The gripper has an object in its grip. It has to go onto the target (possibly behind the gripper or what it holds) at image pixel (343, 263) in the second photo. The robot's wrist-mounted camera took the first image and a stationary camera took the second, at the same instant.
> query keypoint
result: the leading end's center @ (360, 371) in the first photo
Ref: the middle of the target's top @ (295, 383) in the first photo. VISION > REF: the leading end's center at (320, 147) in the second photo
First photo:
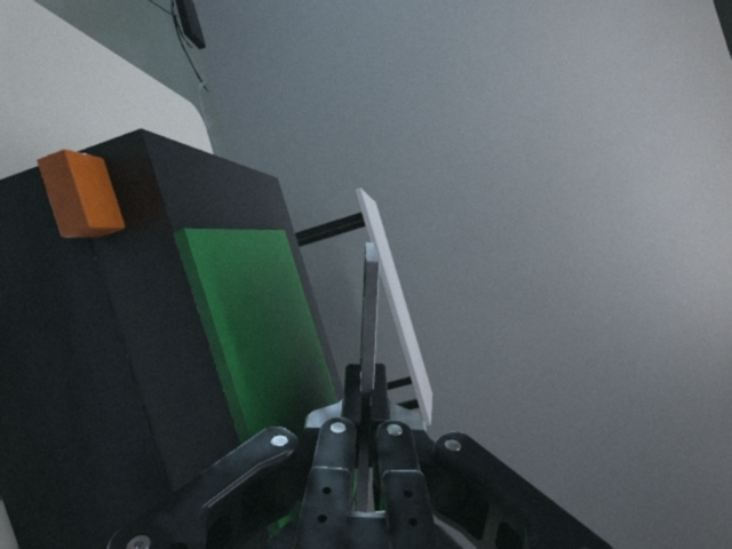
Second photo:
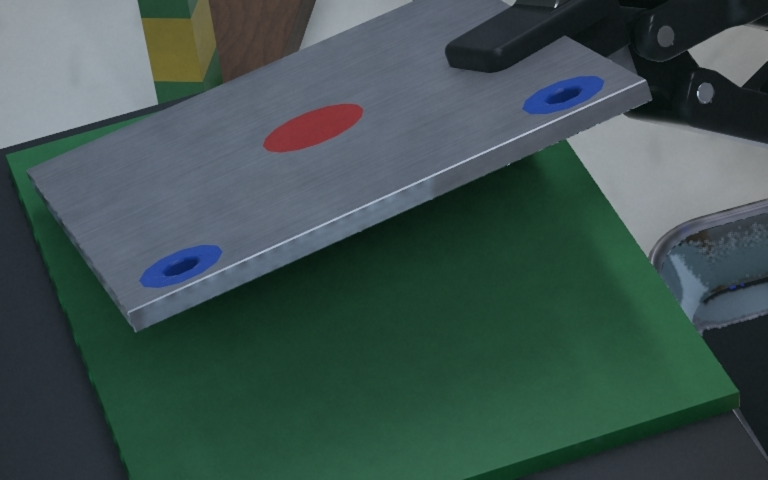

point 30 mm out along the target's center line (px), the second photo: (328, 163)
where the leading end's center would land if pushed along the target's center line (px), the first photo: (297, 388)
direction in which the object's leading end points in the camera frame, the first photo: [-1.00, -0.04, -0.01]
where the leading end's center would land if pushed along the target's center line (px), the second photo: (337, 257)
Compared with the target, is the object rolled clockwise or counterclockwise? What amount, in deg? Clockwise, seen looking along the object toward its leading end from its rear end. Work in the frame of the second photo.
counterclockwise, 3 degrees
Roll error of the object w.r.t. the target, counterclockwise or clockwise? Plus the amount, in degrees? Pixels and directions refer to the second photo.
counterclockwise, 3 degrees
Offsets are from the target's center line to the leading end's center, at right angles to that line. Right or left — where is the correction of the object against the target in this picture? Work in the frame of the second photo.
Right
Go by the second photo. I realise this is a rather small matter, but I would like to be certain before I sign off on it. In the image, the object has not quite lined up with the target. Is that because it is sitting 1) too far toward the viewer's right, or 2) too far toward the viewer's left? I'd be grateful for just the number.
2
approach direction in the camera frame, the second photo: [0.11, 0.77, 0.63]
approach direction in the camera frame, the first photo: [-0.95, 0.28, 0.14]
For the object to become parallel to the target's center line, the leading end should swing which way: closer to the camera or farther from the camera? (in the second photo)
farther
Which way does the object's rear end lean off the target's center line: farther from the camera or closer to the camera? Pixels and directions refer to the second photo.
farther
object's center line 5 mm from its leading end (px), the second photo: (313, 127)
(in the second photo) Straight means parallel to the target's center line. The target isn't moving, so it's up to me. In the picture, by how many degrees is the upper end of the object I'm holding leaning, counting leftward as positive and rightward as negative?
11°
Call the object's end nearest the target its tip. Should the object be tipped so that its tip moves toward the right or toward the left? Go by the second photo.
Its tip should move toward the left.
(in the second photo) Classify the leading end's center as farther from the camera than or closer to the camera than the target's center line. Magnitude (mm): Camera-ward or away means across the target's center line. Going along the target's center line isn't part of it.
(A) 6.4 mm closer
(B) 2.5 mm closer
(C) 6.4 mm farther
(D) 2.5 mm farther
D
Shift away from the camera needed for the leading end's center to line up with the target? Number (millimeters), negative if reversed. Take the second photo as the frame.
-2.5
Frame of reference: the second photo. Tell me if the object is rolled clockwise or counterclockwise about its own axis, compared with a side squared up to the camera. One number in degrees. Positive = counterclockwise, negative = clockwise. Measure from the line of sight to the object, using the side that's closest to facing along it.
10
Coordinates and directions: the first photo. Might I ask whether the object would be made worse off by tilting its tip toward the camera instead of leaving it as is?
Yes
